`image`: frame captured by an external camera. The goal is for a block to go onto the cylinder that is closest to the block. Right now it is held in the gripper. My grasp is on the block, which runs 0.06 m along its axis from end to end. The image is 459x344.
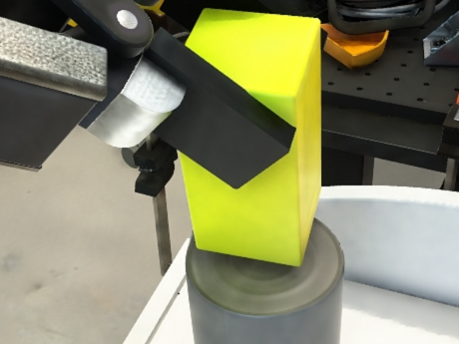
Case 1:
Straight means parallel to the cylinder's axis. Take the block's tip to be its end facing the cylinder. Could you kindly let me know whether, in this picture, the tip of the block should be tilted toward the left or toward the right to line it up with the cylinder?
The tip should be tilted toward the left.

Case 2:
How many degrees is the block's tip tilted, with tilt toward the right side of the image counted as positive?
2°

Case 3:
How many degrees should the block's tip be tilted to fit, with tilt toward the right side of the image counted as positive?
-2°

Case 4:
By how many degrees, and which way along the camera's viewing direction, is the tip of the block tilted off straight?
8° away from the camera

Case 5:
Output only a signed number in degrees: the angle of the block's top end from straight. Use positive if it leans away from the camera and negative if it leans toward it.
-8

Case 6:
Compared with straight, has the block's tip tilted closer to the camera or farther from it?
Farther from the camera.

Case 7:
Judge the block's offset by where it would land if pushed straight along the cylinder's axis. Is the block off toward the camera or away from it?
away

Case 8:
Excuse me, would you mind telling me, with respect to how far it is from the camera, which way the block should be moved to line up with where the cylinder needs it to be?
Nearer the camera

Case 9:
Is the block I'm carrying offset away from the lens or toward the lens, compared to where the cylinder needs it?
It's offset away from the lens.
